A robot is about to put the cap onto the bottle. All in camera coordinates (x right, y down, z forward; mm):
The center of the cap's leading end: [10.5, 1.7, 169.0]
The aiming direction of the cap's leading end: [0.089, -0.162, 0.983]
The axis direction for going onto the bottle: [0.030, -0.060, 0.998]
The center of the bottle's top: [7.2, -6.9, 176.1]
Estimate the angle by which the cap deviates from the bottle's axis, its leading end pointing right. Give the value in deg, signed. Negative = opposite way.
3.4

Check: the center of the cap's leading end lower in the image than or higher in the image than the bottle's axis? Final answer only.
lower

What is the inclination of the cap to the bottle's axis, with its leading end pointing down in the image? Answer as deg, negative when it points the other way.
-5.9

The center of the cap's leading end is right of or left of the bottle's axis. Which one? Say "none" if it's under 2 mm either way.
right
